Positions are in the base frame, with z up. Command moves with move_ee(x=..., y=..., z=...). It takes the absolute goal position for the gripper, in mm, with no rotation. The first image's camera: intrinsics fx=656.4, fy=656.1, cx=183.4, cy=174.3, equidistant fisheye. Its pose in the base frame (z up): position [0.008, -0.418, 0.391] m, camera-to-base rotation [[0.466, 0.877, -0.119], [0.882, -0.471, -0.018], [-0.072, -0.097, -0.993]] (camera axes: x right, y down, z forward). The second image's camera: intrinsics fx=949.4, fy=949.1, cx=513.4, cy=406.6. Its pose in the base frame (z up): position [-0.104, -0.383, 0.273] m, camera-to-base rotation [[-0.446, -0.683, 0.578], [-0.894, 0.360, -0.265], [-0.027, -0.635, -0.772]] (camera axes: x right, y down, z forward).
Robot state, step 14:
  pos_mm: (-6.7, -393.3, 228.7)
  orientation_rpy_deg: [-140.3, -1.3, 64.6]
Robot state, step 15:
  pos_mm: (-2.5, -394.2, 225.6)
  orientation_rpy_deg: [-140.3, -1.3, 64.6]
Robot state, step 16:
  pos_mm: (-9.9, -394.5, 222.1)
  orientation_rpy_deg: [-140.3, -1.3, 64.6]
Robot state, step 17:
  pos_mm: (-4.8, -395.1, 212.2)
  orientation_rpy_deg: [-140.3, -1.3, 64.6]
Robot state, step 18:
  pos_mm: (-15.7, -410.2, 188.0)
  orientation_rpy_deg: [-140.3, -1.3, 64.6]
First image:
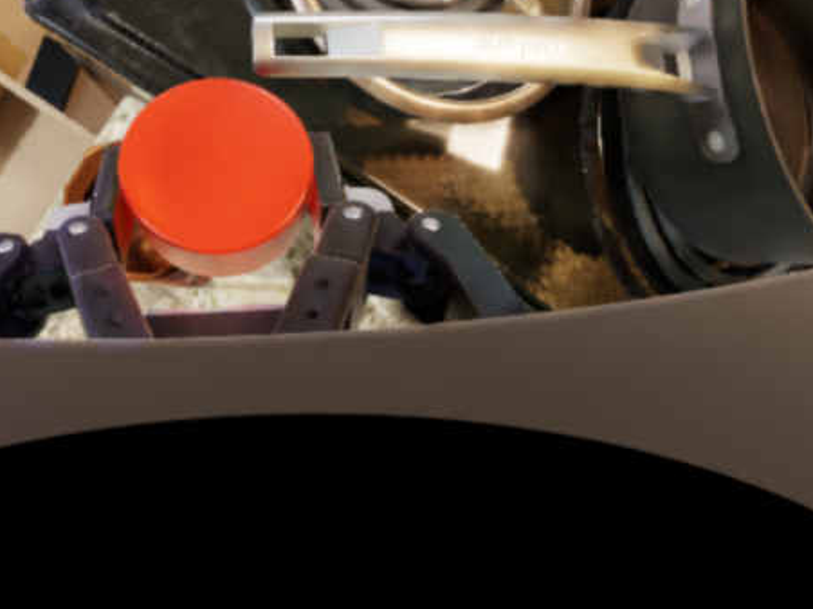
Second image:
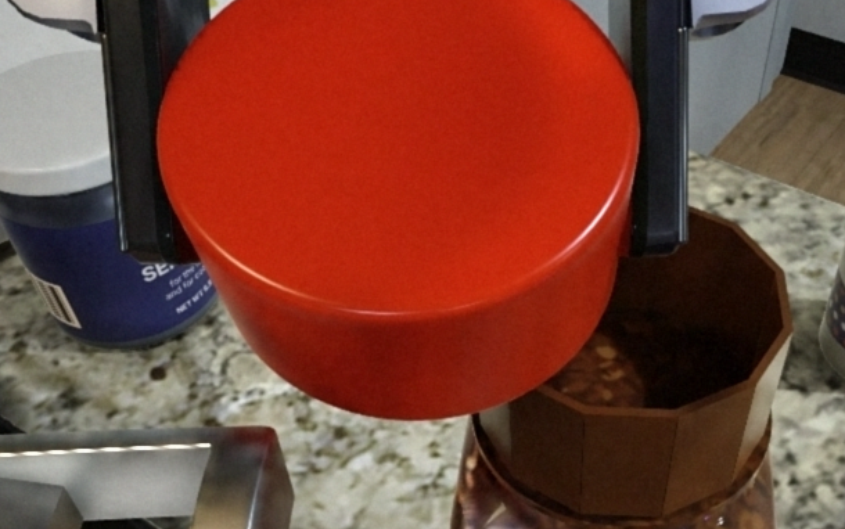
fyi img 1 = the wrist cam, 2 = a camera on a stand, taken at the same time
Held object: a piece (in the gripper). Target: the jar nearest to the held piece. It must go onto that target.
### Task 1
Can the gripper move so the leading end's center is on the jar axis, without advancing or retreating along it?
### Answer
move_ee(x=-26.3, y=-439.3, z=188.0)
